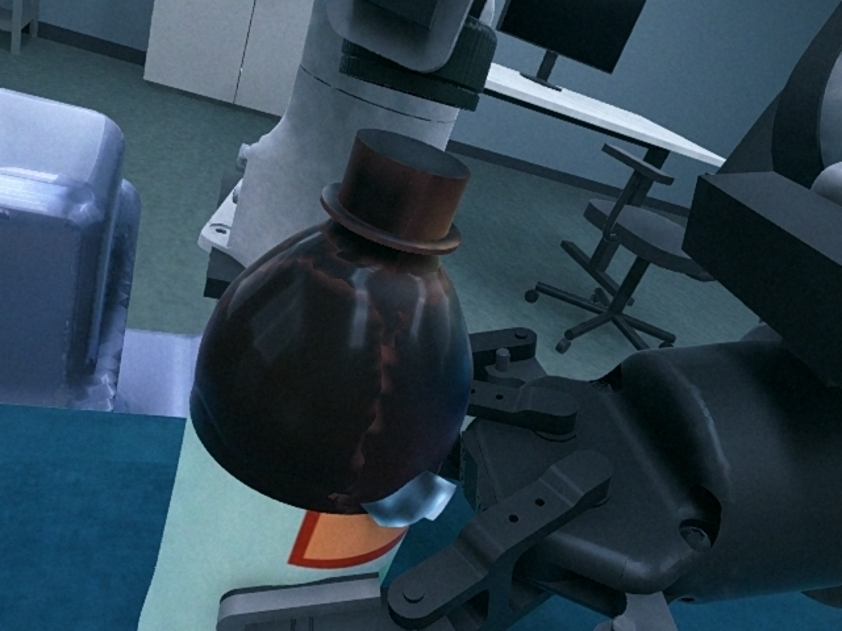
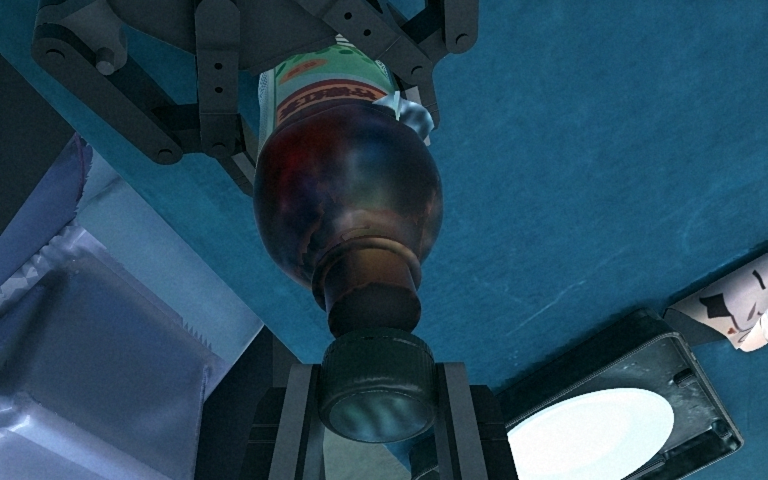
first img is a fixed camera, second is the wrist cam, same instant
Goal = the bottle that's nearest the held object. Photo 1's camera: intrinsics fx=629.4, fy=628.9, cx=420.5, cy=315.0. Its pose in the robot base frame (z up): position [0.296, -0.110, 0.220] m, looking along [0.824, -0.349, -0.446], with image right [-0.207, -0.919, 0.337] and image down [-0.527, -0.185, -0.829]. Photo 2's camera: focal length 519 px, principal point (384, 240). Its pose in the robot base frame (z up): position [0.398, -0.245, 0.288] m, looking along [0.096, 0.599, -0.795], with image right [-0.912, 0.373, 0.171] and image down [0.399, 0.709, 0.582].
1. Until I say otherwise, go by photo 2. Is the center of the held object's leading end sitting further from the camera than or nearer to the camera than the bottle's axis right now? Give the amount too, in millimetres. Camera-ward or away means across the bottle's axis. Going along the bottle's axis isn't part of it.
Further, 5 mm
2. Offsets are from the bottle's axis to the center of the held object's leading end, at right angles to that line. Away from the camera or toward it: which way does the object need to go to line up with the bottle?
toward
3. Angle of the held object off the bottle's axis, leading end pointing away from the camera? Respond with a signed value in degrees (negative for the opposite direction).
-4.4
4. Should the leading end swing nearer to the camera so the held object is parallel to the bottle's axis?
No
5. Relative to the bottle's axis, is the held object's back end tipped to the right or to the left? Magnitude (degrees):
Left, 9.7°
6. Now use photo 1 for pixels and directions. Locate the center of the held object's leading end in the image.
(407, 92)
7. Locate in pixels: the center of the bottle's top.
(414, 152)
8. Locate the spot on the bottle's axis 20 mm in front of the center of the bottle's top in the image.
(448, 55)
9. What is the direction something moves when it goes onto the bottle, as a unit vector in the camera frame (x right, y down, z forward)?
[-0.34, 0.83, 0.45]
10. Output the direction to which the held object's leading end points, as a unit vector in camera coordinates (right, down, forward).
[-0.26, 0.92, 0.30]
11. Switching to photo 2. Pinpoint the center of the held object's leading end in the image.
(378, 361)
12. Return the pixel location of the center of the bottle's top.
(375, 317)
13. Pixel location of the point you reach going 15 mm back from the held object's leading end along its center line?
(378, 415)
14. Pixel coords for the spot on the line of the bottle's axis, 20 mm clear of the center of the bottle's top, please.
(388, 376)
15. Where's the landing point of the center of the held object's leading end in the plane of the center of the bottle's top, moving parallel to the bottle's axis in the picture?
(372, 332)
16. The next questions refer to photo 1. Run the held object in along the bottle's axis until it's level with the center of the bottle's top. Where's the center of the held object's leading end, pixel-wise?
(391, 141)
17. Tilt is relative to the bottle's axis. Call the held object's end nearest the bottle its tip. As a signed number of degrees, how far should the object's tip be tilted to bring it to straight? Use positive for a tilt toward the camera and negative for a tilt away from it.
-9.6°
